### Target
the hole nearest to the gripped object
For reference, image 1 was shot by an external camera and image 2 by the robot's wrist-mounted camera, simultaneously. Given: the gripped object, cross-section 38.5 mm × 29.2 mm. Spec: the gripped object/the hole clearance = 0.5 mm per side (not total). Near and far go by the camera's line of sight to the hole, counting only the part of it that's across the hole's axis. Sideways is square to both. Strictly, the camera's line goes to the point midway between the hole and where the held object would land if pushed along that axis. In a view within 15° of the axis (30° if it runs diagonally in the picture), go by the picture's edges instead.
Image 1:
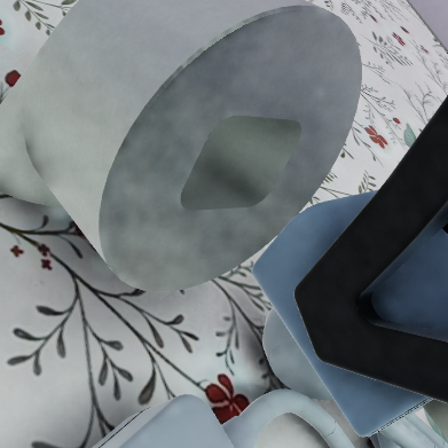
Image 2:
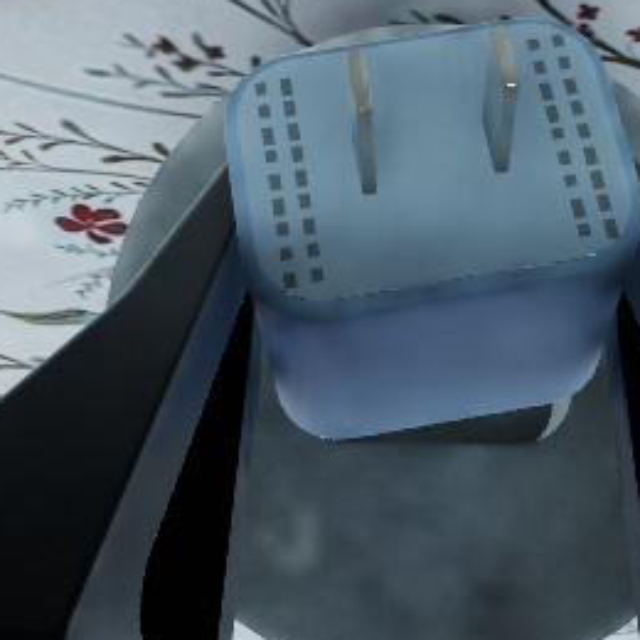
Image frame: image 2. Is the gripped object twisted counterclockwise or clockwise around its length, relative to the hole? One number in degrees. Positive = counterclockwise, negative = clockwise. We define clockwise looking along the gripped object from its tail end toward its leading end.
11
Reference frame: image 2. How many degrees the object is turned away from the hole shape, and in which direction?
11° counterclockwise
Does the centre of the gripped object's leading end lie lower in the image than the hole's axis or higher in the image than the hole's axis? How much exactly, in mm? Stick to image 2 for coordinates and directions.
0 mm
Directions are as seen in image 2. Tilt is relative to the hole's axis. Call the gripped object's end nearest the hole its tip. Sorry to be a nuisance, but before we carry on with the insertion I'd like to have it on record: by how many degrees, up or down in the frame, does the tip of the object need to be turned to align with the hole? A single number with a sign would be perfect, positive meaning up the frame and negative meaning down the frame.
+14°
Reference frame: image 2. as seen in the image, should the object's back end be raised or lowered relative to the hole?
it should be lowered.
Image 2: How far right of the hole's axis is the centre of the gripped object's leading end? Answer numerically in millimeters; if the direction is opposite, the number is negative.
0
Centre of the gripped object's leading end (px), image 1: (324, 227)
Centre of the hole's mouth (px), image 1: (243, 164)
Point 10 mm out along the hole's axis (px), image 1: (269, 185)
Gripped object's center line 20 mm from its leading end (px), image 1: (384, 302)
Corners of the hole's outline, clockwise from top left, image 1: (219, 113), (309, 121), (263, 206), (171, 211)
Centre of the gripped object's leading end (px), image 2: (427, 309)
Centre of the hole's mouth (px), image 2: (429, 334)
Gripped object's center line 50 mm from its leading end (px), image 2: (431, 95)
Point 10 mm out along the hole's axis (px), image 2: (429, 325)
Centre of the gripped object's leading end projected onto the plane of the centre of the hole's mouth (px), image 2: (427, 335)
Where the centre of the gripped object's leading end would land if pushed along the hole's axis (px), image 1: (244, 164)
